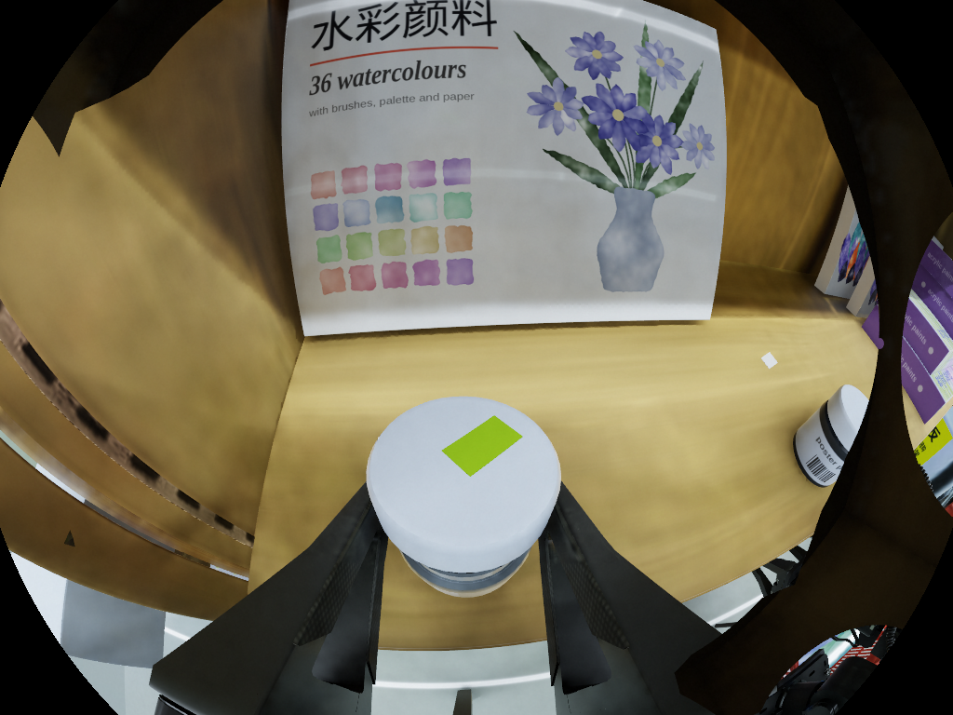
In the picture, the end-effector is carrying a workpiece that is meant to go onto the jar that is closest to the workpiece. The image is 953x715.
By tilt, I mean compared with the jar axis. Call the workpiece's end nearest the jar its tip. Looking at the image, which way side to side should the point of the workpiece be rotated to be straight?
Right

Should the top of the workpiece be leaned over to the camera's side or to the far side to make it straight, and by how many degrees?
To the camera's side, 11 degrees.

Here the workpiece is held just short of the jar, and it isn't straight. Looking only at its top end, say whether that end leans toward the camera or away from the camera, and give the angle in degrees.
Away from the camera, 11°

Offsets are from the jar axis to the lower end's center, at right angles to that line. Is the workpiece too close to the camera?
No.

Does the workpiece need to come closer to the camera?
Yes.
